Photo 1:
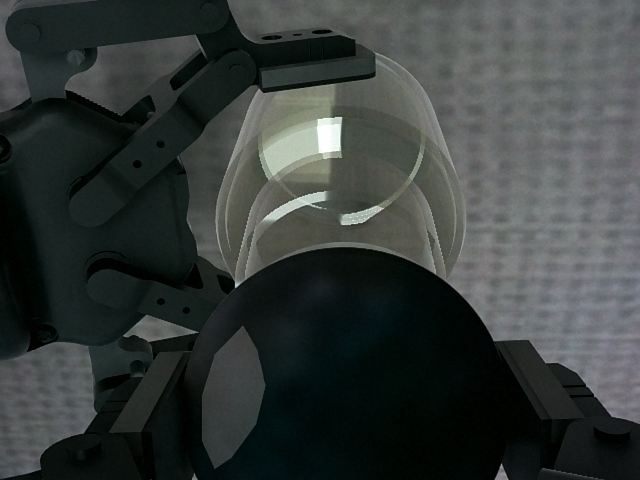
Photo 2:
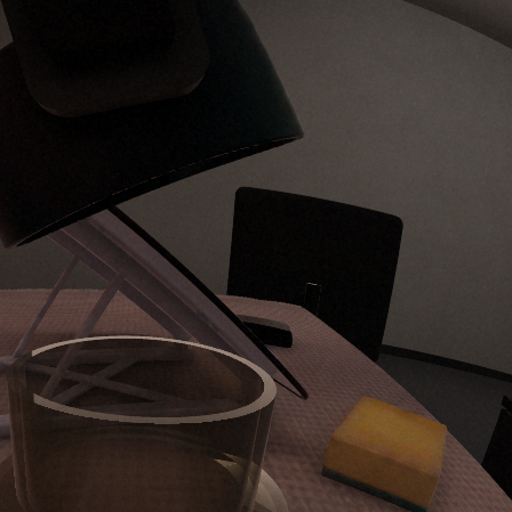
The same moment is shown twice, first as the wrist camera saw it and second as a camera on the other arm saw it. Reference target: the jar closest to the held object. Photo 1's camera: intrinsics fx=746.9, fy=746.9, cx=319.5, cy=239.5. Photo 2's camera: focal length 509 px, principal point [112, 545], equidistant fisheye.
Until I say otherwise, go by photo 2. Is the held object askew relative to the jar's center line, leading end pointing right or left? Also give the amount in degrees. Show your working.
Leading end at [152, 186]
10 mm back along its center line: [130, 140]
If it were straight, that would be at [154, 136]
The difference has a component of 24.1 px left
At about 5.49 px/mm, that's 24.1 / 5.49 = 4.4 mm
Its rear end leans asin(4.4 / 10) = 26° that way, so its leading end points right
Answer: Right, 26 degrees

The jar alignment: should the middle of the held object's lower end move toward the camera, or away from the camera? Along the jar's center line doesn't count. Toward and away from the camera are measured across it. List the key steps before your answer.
Photo 2: leading end at [152, 186], jar at [142, 368]
Photo 1: leading end at [344, 378], jar at [340, 287]
Let g be the gap along the axis, d the offset away from photo 2's camera, and s the offset to the right in photo 2
s ≈ 0.4 mm
In photo 2 it looks 36.1 mm out along the axis: 0.95 g + 0.31 d = 36.1
In photo 1 it looks 0.9 mm across the axis (right is positive): 1.0 d = 0.9
Solving: g = 37.7 mm, d = 0.9 mm
Answer: Toward

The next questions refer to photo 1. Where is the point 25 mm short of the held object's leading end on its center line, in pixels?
[344, 408]

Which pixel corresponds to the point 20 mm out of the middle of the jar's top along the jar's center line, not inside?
[340, 330]

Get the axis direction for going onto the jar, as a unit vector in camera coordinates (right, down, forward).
[0.02, -0.47, 0.88]

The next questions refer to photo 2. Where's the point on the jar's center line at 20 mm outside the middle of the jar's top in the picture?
[146, 273]

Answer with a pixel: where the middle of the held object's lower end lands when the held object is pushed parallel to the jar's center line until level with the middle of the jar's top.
[144, 367]

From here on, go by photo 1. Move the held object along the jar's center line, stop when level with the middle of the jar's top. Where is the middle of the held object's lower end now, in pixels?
[343, 288]
